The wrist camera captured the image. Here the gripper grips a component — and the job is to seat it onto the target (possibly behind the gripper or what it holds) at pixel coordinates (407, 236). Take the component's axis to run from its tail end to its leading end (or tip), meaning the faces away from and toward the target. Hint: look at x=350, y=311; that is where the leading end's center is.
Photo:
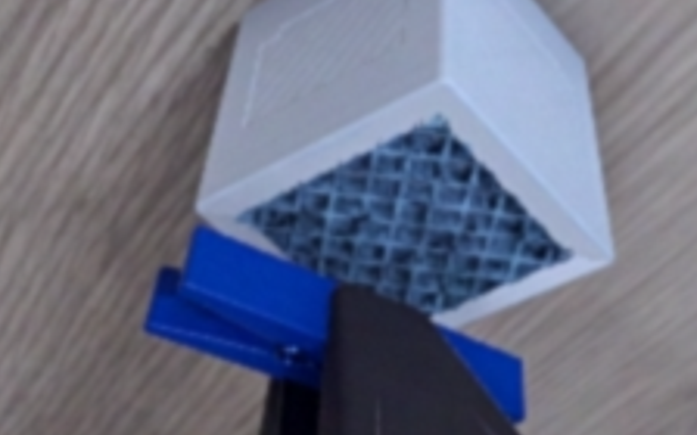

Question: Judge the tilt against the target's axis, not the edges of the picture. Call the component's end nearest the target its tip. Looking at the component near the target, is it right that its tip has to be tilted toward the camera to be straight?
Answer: No
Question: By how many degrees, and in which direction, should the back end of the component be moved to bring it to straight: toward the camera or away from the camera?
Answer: 3.4°, toward the camera
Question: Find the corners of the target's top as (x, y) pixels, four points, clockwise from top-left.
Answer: x=187, y=208, x=446, y=74, x=620, y=263, x=376, y=364
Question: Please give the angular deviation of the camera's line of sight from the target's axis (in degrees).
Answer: 50.4°
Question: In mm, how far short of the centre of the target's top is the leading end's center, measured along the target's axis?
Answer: 11.6 mm
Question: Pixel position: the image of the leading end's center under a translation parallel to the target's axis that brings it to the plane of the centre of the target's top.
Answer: x=358, y=233
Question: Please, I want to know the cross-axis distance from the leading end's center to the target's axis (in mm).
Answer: 6.3 mm
